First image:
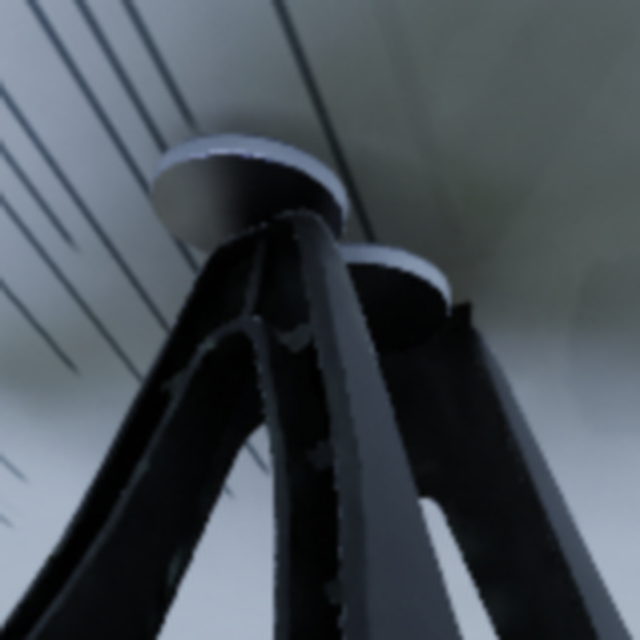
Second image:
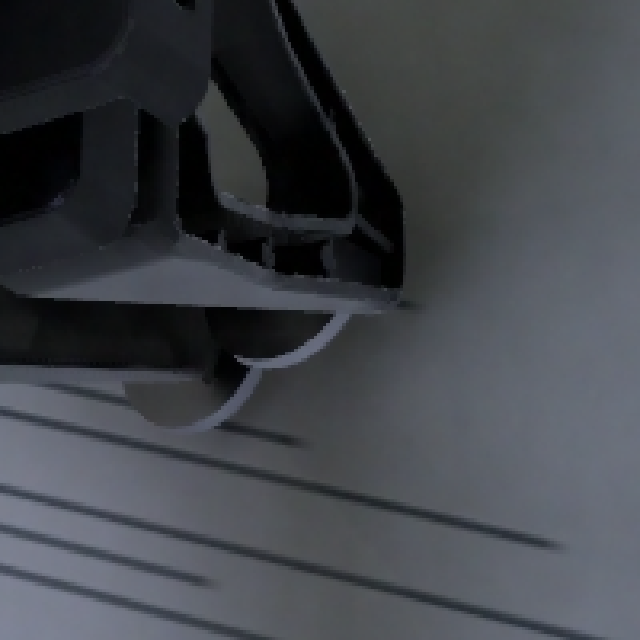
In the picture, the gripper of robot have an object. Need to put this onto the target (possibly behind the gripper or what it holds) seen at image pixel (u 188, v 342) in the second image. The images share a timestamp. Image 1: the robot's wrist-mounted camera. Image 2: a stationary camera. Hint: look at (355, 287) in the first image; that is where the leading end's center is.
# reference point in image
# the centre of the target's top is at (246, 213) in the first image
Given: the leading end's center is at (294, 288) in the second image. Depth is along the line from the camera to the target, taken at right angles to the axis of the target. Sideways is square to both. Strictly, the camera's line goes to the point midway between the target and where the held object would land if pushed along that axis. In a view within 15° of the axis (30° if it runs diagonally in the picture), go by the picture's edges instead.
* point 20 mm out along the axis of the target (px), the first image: (213, 392)
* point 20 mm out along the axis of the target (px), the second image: (75, 287)
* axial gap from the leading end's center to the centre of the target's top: 0.9 mm
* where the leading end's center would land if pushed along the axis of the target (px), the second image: (299, 290)
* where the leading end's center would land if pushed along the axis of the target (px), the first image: (355, 280)
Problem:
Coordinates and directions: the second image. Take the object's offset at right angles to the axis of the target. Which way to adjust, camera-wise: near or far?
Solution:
Far.
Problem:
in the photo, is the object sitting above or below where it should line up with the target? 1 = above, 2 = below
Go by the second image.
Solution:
1
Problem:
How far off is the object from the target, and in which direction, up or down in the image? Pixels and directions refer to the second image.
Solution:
10.5 mm up
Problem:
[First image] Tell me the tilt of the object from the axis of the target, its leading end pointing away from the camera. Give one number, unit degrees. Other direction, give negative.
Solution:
1
